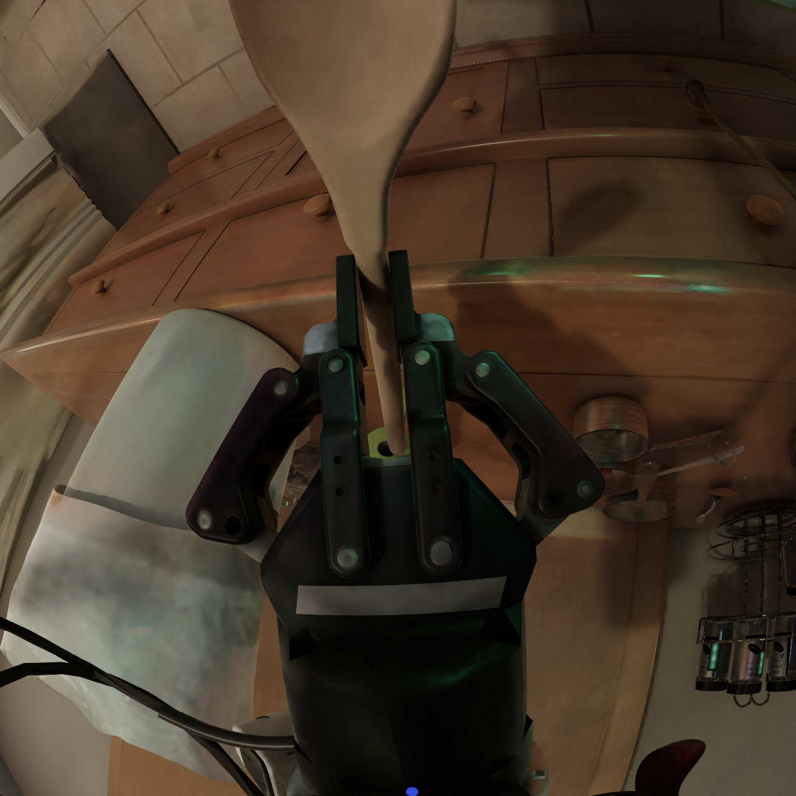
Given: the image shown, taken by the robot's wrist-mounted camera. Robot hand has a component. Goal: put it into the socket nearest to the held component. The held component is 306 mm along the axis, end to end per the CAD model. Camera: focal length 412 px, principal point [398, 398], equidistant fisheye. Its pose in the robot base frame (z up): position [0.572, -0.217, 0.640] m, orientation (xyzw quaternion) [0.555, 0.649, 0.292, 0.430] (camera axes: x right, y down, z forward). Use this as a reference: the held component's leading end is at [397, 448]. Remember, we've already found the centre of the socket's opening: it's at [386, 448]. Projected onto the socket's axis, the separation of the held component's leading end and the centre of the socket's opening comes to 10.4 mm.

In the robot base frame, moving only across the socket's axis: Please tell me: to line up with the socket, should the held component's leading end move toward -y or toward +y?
-y

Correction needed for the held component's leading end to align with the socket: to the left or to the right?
left

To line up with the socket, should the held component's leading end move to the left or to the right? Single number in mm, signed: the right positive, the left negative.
-8.3

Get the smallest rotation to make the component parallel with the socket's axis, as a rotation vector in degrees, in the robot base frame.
[0, -1, -4]

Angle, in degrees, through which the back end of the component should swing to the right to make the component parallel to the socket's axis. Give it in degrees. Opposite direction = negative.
4

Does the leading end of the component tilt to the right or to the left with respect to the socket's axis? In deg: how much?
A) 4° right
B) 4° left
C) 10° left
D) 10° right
A

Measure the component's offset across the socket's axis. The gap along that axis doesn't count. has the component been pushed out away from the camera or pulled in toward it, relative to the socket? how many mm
pulled in toward the camera, 4.1 mm

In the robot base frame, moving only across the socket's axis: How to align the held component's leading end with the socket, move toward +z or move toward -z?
-z

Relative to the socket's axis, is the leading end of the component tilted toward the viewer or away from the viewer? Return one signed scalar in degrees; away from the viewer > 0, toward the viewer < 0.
0
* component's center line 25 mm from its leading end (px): [395, 436]
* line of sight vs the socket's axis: 21°
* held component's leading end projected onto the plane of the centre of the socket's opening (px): [397, 453]
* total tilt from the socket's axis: 4°
